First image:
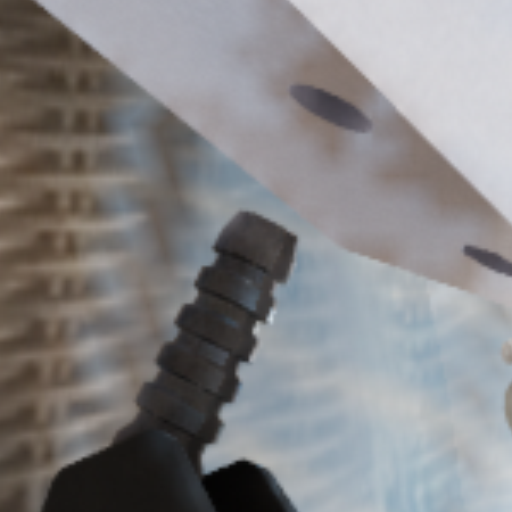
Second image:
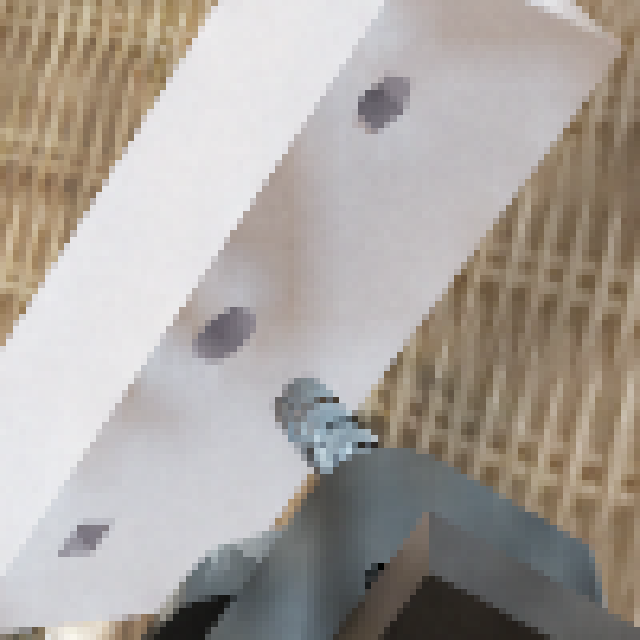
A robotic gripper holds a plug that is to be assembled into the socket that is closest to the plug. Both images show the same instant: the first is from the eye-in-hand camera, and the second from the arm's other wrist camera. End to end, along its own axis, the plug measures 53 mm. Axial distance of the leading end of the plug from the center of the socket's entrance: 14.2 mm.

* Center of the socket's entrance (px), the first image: [330, 108]
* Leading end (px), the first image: [269, 223]
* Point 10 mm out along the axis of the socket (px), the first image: [288, 186]
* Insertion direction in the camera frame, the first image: [0.50, -0.85, 0.18]
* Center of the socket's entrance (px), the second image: [224, 335]
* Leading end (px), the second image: [293, 394]
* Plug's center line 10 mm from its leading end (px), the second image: [333, 443]
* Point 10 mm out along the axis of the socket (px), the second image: [264, 382]
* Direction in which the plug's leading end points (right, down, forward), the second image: [-0.60, -0.65, 0.47]
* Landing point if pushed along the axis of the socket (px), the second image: [237, 327]
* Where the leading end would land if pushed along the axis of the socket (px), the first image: [328, 113]

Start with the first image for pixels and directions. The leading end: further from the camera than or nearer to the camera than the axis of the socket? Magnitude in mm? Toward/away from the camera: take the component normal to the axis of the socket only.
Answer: 2.1 mm further
